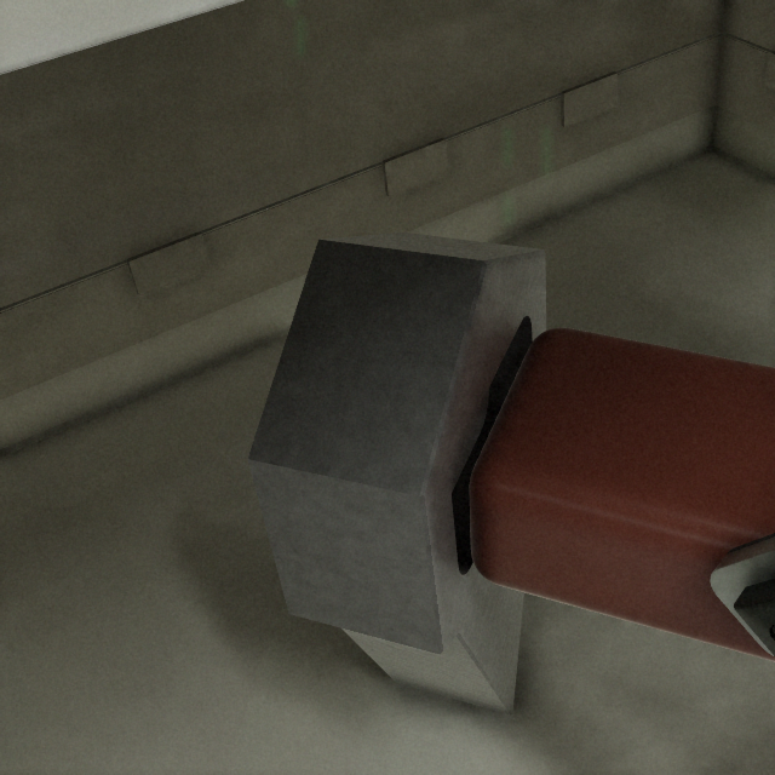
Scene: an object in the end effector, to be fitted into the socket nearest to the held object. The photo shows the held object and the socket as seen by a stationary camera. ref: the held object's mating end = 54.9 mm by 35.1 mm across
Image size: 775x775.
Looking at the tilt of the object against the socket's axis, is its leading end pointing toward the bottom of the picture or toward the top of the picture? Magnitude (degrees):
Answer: Up, 2°
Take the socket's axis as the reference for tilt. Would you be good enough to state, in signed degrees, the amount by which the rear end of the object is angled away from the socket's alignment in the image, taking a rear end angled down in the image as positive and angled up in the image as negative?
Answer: +2°
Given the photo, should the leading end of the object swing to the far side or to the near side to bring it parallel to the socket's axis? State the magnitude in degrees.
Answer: Far side, 2°
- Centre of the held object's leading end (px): [500, 444]
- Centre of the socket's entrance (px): [497, 441]
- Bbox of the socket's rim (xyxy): [448, 301, 534, 590]
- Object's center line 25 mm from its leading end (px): [614, 471]
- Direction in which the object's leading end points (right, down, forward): [-0.93, -0.20, 0.32]
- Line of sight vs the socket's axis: 76°
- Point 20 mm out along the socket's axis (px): [587, 458]
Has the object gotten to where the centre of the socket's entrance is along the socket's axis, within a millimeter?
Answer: Yes
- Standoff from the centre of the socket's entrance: 1 mm
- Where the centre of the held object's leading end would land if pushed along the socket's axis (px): [496, 444]
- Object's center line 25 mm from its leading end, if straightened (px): [614, 466]
